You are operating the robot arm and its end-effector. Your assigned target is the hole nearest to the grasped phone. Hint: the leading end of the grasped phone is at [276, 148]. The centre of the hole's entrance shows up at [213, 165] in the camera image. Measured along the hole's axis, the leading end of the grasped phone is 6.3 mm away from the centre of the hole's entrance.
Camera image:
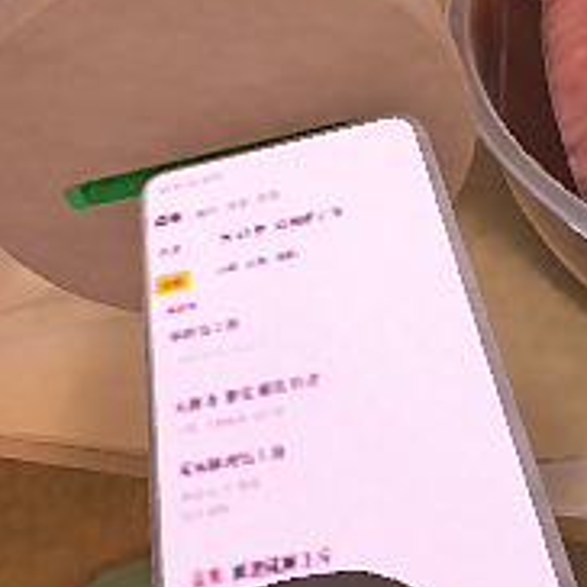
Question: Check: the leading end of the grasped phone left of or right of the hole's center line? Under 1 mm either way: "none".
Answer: right
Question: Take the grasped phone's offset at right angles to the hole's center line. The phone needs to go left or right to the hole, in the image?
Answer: Left
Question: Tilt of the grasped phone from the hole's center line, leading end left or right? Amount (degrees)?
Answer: 1° left
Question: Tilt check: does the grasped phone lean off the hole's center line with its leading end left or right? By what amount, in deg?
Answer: 1° left
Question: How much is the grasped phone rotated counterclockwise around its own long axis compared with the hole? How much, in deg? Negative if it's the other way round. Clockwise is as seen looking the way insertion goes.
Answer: 0
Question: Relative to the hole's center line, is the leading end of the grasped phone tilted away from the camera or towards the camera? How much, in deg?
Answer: 2° towards
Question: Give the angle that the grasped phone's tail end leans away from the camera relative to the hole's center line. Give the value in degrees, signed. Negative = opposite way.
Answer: 2
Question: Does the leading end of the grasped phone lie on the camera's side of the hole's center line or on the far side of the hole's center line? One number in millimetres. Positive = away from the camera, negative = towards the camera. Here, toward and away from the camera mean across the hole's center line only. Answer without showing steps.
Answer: -11
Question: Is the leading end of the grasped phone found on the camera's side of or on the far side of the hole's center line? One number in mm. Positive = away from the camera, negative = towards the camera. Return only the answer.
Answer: -11
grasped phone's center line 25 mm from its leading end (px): [289, 223]
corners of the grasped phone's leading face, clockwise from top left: [148, 171], [404, 107], [408, 124], [156, 187]
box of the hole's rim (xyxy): [76, 120, 355, 206]
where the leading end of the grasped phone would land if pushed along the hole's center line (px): [274, 131]
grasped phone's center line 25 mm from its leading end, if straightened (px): [286, 221]
